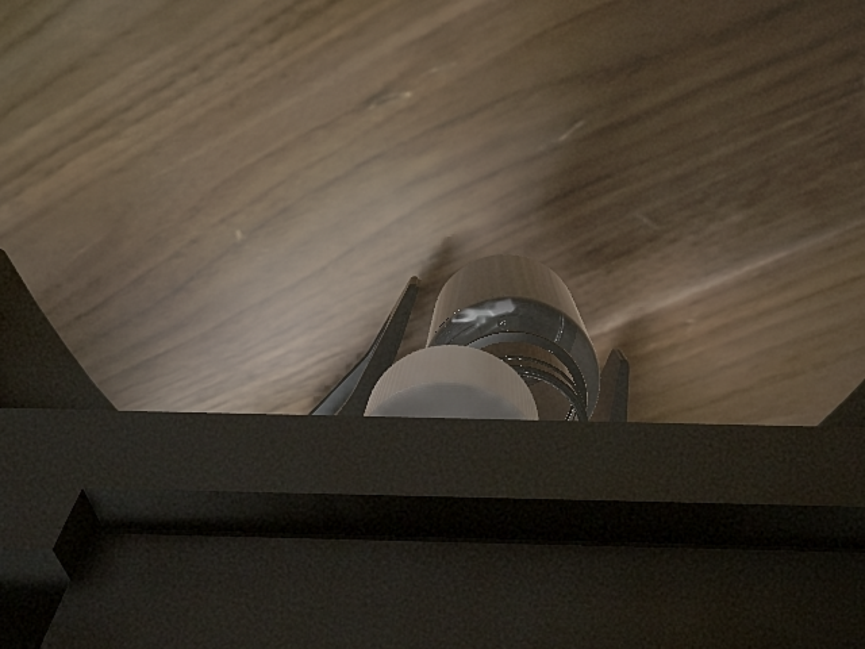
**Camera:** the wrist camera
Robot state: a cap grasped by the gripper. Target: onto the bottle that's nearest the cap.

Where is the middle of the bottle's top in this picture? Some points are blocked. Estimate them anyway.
(514, 436)
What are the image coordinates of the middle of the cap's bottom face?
(451, 424)
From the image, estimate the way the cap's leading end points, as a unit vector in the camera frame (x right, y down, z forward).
[0.07, -0.34, 0.94]
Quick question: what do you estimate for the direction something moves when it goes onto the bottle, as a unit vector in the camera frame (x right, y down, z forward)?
[0.07, -0.33, 0.94]
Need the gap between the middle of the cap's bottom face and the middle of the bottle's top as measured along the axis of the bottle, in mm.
3 mm
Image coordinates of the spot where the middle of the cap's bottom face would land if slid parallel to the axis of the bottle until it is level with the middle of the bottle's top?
(452, 418)
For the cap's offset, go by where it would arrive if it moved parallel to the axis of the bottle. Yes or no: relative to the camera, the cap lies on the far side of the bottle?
No
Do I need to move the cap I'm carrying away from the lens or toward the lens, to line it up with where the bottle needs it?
I need to move it away from the lens.
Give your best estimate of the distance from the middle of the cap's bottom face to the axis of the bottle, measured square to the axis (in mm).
14 mm
